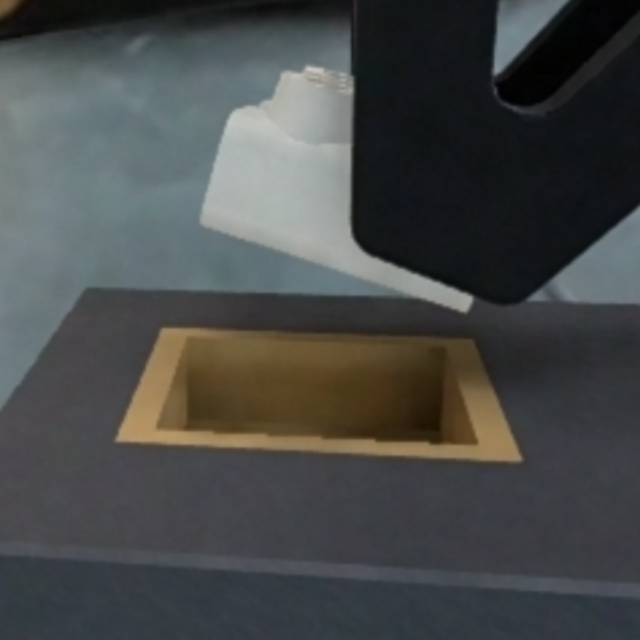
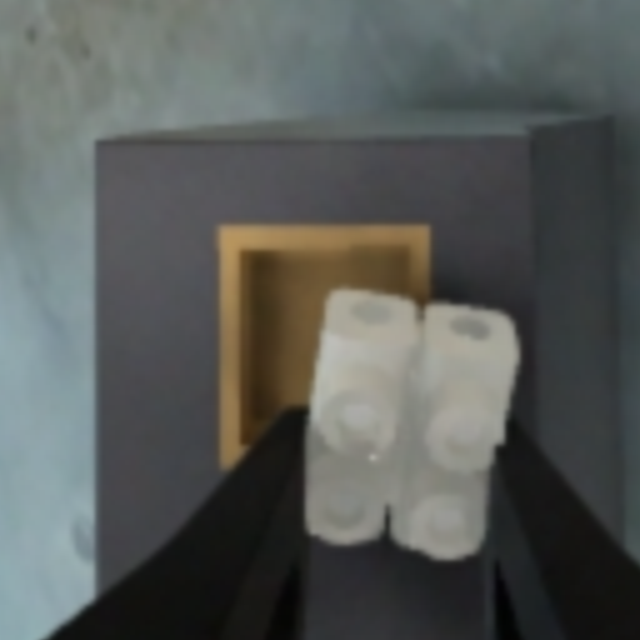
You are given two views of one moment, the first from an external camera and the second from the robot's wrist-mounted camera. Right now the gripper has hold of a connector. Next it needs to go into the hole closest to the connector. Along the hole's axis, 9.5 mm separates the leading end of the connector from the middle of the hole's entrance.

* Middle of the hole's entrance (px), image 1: x=313, y=384
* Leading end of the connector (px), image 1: x=344, y=249
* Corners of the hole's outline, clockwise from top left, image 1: x=186, y=336, x=446, y=346, x=479, y=445, x=154, y=429
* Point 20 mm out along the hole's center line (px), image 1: x=320, y=155
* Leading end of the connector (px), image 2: x=404, y=391
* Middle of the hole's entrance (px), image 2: x=325, y=346
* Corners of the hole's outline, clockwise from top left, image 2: x=238, y=248, x=410, y=247, x=413, y=445, x=239, y=446
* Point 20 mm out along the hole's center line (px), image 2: x=306, y=400
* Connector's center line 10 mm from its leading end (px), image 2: x=403, y=447
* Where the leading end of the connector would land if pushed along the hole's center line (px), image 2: x=405, y=366
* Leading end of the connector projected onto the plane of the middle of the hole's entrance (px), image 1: x=341, y=345
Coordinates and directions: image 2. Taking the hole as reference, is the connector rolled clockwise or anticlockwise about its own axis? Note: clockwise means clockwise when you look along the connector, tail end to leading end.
Clockwise
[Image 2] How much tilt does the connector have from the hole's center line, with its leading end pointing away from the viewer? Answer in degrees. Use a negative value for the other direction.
-14.6
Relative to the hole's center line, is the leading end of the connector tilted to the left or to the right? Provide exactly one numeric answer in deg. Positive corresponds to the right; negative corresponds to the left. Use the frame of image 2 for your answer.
-3.6
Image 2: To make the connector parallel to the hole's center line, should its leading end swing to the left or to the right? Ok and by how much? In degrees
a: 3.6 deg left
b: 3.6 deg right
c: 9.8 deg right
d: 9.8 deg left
b
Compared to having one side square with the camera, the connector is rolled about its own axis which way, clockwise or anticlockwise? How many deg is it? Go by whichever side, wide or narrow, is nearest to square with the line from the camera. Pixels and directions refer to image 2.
Clockwise, 8.8 deg
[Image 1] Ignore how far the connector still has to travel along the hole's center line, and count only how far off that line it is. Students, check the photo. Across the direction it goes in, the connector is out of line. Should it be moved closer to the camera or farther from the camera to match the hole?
Closer
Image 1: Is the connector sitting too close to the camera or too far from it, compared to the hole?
Too far
